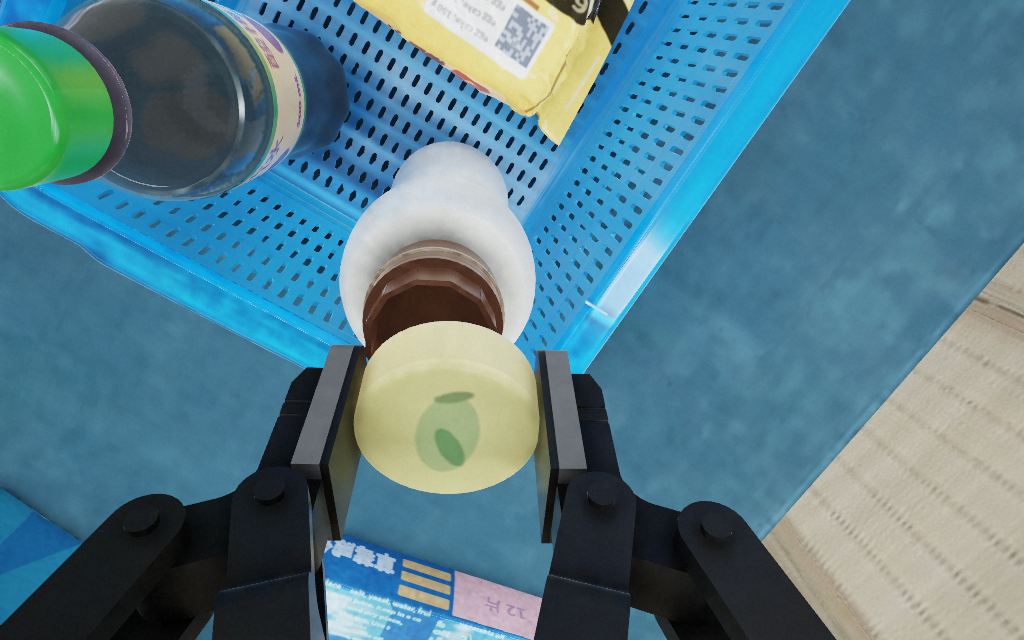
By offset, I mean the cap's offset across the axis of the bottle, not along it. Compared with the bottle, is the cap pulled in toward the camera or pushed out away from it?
Pushed out
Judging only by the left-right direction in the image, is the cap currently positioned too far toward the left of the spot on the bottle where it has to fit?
No
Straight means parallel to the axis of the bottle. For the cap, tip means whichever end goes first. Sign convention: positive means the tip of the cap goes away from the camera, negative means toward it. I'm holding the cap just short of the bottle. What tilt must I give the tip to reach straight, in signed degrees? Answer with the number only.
15.6
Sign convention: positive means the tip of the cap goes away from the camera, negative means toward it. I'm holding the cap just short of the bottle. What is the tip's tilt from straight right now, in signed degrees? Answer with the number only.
-15.6
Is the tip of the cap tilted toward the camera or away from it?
toward
